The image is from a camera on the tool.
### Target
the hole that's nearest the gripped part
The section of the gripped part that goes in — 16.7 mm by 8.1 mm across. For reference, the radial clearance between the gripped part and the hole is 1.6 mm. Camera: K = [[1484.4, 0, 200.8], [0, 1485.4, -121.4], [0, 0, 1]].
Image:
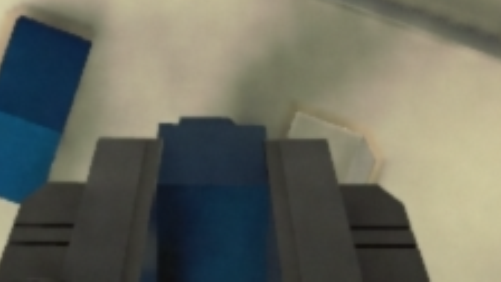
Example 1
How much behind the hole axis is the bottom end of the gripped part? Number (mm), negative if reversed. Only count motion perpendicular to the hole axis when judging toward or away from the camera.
-5
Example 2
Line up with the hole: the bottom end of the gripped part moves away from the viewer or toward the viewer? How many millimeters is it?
5 mm away
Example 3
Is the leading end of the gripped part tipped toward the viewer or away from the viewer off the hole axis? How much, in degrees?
0°
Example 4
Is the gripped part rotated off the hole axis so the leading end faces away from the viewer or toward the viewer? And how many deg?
0°
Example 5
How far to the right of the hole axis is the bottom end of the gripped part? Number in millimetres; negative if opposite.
-12
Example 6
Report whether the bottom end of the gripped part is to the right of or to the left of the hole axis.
Left
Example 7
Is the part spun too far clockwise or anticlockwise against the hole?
anticlockwise
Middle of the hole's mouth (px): (312, 200)
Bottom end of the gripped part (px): (213, 184)
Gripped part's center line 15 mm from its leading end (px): (213, 238)
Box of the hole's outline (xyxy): [244, 113, 375, 277]
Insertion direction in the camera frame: [0.02, -0.18, 0.98]
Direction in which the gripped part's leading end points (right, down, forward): [0.01, -0.19, 0.98]
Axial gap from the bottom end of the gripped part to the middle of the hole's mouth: 7 mm
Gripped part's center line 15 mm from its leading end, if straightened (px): (211, 238)
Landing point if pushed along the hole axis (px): (213, 163)
